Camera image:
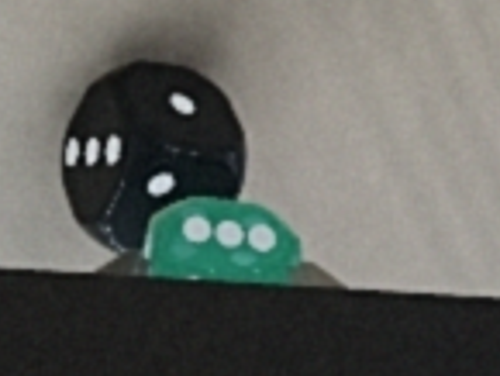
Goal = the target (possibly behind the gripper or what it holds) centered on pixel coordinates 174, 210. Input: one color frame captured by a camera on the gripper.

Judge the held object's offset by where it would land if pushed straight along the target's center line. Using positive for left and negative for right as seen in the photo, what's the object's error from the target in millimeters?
-3 mm
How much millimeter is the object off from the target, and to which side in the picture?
3 mm to the right
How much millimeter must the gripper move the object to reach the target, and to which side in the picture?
3 mm to the left
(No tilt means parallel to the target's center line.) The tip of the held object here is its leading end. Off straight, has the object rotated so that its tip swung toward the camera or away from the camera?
Toward the camera
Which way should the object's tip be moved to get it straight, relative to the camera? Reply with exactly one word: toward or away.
away
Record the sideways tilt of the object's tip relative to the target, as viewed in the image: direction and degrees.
Right, 23.6°
